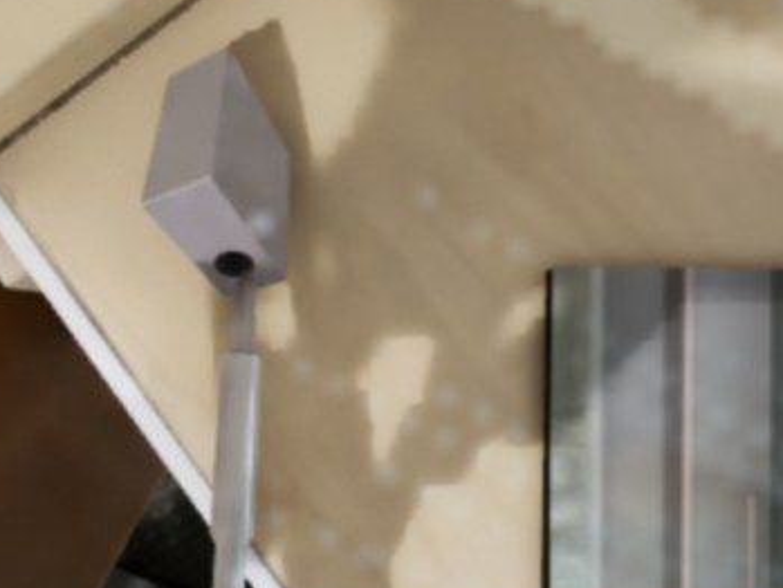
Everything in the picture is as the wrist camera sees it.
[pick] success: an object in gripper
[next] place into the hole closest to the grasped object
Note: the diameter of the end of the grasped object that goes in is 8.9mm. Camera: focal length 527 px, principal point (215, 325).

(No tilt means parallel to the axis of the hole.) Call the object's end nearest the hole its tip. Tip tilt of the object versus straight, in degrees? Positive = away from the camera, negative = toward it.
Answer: -12°
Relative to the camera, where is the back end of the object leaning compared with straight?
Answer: Away from the camera
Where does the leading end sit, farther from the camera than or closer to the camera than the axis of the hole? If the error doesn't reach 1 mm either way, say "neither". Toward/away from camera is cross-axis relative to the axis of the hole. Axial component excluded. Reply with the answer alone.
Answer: neither
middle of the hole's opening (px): (234, 264)
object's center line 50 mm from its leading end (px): (234, 488)
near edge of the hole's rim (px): (235, 251)
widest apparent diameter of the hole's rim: 41 px
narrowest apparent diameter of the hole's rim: 26 px
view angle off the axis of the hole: 51 deg
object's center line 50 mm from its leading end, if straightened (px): (231, 478)
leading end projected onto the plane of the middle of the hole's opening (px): (246, 266)
